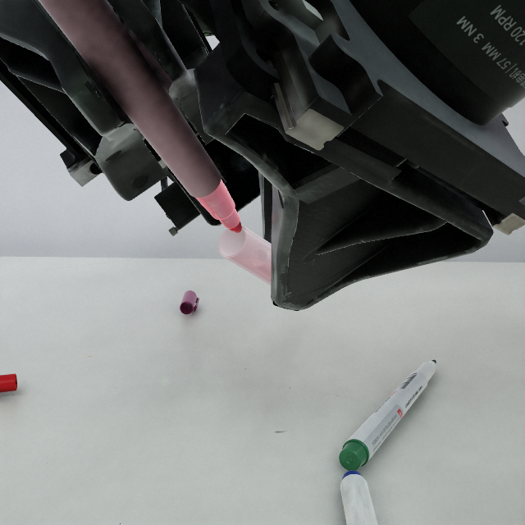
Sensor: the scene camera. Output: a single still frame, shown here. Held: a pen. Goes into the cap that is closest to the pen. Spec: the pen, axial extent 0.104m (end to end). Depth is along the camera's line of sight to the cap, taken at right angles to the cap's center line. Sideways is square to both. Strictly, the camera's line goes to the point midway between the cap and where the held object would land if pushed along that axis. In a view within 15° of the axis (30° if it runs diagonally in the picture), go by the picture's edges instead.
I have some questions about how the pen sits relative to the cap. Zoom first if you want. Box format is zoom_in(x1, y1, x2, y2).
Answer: zoom_in(180, 130, 310, 260)
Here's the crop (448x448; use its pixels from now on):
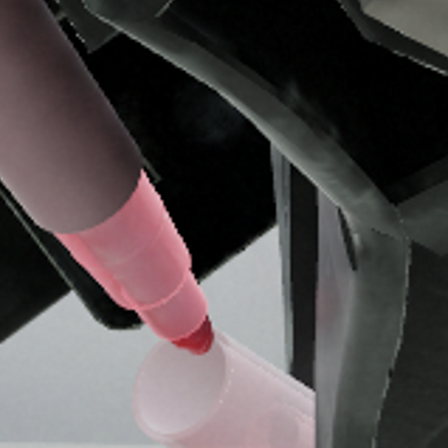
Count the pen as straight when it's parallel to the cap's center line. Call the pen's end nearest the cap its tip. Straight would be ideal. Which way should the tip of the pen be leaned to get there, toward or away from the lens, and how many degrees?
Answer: Toward the lens, 5°
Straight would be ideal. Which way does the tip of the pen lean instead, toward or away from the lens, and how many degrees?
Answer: Away from the lens, 5°
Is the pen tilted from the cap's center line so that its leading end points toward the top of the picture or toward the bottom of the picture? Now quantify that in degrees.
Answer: Down, 14°
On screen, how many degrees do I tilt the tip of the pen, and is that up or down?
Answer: 14°, up
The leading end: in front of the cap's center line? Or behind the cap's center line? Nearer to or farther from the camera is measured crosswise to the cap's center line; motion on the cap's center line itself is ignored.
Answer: In front
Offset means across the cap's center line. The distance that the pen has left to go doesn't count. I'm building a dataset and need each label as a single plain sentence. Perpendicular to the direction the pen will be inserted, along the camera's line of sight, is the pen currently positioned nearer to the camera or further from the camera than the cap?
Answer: It is positioned nearer to the camera.
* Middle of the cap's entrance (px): [180, 381]
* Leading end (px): [205, 347]
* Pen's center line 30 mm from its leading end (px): [66, 154]
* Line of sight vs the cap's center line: 45°
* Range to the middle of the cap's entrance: 20.1 cm
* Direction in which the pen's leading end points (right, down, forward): [0.37, 0.51, 0.78]
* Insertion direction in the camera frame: [0.57, 0.35, 0.75]
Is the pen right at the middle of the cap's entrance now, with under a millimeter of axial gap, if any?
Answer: Yes
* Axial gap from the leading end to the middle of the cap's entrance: 0.8 mm
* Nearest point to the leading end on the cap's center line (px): [176, 378]
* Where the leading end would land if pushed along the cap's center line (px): [209, 350]
